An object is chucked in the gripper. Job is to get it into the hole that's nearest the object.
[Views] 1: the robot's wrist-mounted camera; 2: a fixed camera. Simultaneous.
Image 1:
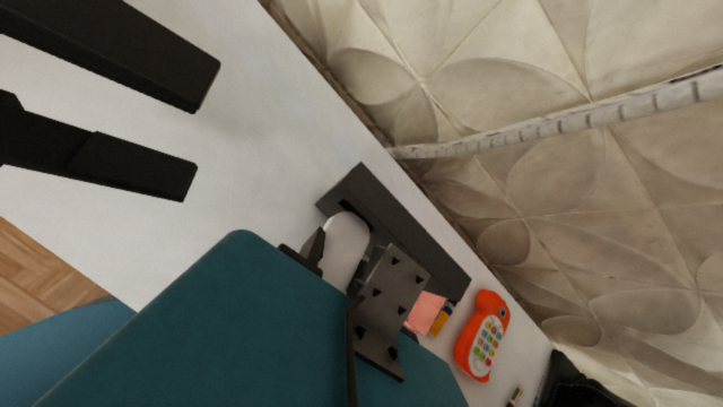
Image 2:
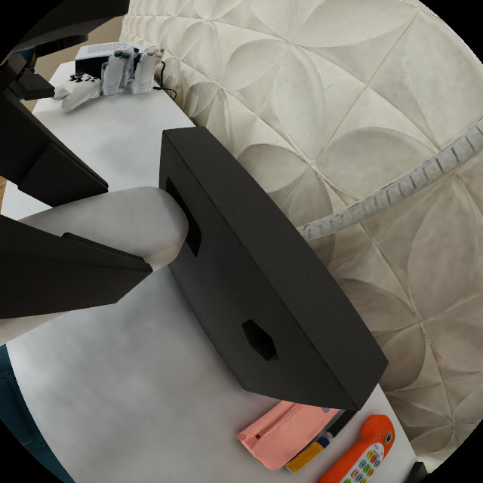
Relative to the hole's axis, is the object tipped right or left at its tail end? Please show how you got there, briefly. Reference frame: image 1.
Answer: Leading end at (355, 218)
50 mm back along its center line: (329, 264)
If it were straight, that would be at (319, 259)
The difference has a component of 10.7 px right
At about 1.15 px/mm, that's 10.7 / 1.15 = 9.3 mm
Its tail end leans asin(9.3 / 50) = 11° that way, so its leading end points left
Final answer: Right

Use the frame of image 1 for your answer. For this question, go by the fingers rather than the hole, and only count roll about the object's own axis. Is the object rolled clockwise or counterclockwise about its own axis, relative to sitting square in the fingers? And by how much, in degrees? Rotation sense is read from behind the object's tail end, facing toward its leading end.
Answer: 1° counterclockwise

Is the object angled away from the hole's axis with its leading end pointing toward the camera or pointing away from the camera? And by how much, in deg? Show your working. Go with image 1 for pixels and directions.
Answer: If it were straight, the object would be seen about 72° from end-on
It's seen about 62° from end-on
Its tail end leans 72 - 62 = 10° toward the camera, so its leading end points away from the camera
Final answer: 10° away

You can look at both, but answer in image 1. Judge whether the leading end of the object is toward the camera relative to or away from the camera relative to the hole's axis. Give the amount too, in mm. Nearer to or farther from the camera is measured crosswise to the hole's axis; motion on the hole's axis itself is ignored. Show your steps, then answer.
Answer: Image 1: leading end at (355, 218), hole at (357, 217)
Image 2: leading end at (175, 216), hole at (180, 215)
Let g be the gap along the axis, d the offset away from image 1's camera, and s the offset to the right in image 1
s ≈ -0.3 mm
In image 1 it looks 2.6 mm out along the axis: 0.95 g + 0.31 d = 2.6
In image 2 it looks -0.4 mm across the axis (down is positive): 0.74 d + 0.67 s = -0.4
Solving: g = 2.8 mm, d = -0.3 mm
Final answer: 0.3 mm toward

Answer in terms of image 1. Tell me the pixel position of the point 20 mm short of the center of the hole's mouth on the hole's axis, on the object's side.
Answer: (344, 232)

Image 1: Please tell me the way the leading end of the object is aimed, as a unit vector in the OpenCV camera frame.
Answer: [0.42, -0.74, 0.53]

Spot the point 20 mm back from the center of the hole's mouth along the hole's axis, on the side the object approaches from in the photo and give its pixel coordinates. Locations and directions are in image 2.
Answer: (146, 226)

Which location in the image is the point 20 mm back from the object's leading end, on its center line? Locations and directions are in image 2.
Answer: (144, 226)

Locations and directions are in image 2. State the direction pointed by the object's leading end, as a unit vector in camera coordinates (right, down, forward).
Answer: [0.61, -0.31, 0.73]

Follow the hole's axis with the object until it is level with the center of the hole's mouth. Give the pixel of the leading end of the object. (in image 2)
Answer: (180, 214)

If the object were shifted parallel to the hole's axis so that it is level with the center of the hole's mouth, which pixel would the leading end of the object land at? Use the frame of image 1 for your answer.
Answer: (357, 216)
